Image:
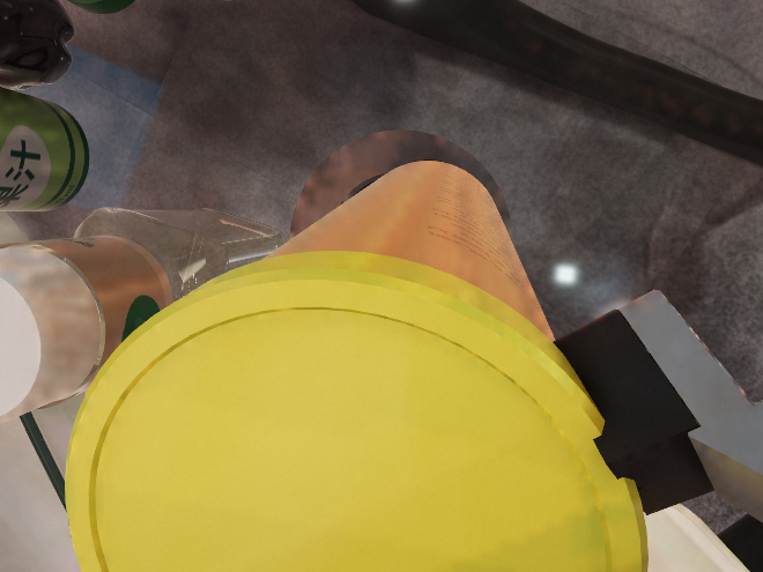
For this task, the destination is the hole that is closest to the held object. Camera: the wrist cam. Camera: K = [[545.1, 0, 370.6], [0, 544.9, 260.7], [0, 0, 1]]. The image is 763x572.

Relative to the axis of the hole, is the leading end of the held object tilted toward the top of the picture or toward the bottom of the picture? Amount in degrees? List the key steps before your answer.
Leading end at [427, 233]
50 mm back along its center line: [419, 258]
If it were straight, that would be at [428, 238]
The difference has a component of 20.2 px toward the bottom of the picture
At about 2.62 px/mm, that's 20.2 / 2.62 = 7.7 mm
Its rear end leans asin(7.7 / 50) = 9° that way, so its leading end points toward the top of the picture
Answer: Up, 9°
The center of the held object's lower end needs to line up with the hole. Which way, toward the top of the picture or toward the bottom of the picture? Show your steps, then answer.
Leading end at [427, 233], hole at [399, 243]
Gap along the axis ≈ 17.3 mm
Pushed straight in, it lands at [426, 231]
Its miss has a component of 11.3 px toward the top of the picture
Scale that way ≈ 1.99 px/mm
Offset = 11.3 / 1.99 = 5.7 mm
Answer: Down
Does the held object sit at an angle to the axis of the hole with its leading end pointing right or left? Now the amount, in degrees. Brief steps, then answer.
Leading end at [427, 233]
50 mm back along its center line: [419, 258]
If it were straight, that would be at [428, 238]
The difference has a component of 9.1 px left
At about 2.64 px/mm, that's 9.1 / 2.64 = 3.4 mm
Its rear end leans asin(3.4 / 50) = 4° that way, so its leading end points right
Answer: Right, 4°
